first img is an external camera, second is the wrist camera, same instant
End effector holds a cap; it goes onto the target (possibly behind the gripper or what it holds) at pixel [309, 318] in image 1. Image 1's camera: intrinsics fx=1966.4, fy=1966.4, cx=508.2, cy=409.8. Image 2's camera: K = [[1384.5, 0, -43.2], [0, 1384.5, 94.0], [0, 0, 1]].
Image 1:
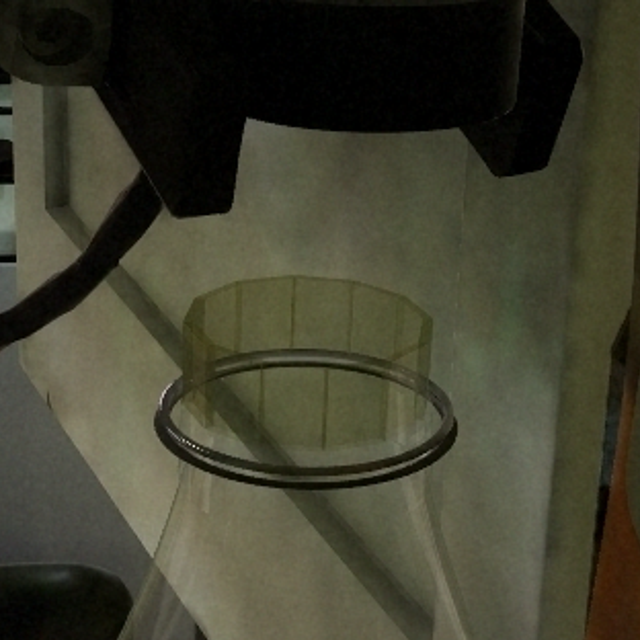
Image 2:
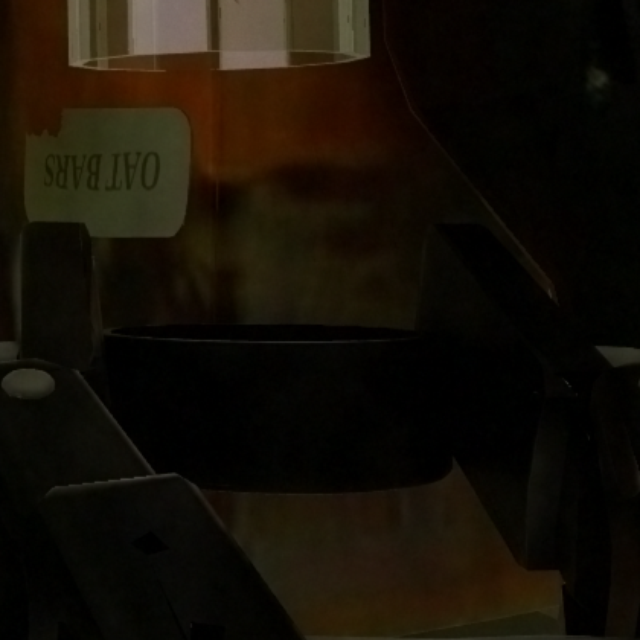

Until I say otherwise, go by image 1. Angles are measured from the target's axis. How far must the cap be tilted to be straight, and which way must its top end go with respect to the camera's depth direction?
3 degrees, top end toward the camera
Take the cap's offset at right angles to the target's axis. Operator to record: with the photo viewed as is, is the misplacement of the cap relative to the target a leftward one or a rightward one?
Rightward
